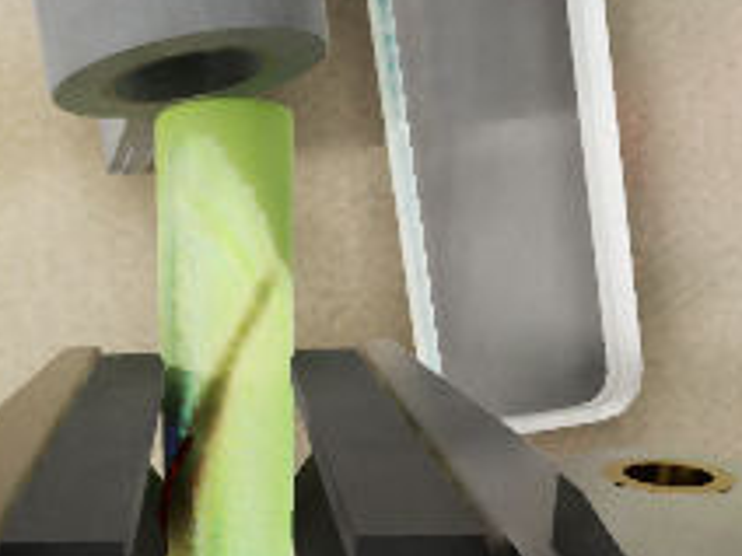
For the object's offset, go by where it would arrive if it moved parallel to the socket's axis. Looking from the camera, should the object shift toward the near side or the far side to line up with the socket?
Near side
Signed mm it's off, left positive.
-3.0 mm
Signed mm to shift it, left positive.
3.0 mm
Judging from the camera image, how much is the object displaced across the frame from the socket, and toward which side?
3.0 mm toward the right
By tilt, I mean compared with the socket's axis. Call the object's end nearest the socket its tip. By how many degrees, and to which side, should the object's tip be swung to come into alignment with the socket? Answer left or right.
8.2 degrees, left
